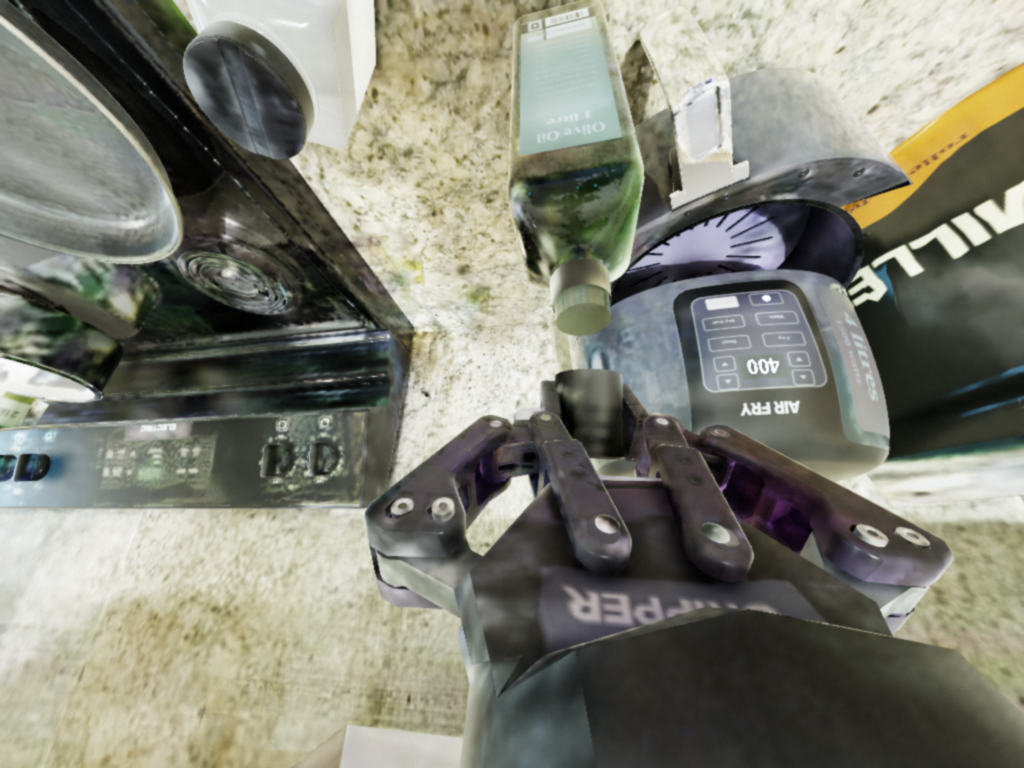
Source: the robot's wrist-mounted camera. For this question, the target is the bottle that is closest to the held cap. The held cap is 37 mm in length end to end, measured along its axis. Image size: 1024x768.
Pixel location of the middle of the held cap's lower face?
(587, 376)

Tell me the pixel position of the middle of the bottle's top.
(583, 320)

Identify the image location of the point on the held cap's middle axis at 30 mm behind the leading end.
(587, 441)

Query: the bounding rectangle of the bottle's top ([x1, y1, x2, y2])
[555, 302, 611, 335]

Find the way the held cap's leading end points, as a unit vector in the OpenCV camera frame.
[0.05, -0.98, 0.20]

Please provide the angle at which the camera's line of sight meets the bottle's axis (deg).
54 degrees

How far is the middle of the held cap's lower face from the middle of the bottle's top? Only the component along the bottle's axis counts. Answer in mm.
31.8 mm

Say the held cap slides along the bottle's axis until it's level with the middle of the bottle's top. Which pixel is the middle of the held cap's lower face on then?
(582, 321)

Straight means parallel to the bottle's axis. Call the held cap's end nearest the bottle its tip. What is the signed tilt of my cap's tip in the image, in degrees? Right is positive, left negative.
5°

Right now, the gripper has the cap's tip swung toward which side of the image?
Right

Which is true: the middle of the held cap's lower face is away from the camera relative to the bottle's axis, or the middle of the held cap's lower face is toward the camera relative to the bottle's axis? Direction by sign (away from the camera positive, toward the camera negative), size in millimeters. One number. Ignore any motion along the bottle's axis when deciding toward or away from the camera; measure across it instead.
0.7

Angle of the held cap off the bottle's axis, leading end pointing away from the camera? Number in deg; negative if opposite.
-14

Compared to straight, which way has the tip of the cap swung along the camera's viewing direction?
Toward the camera

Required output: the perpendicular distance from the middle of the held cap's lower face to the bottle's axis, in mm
0.7 mm
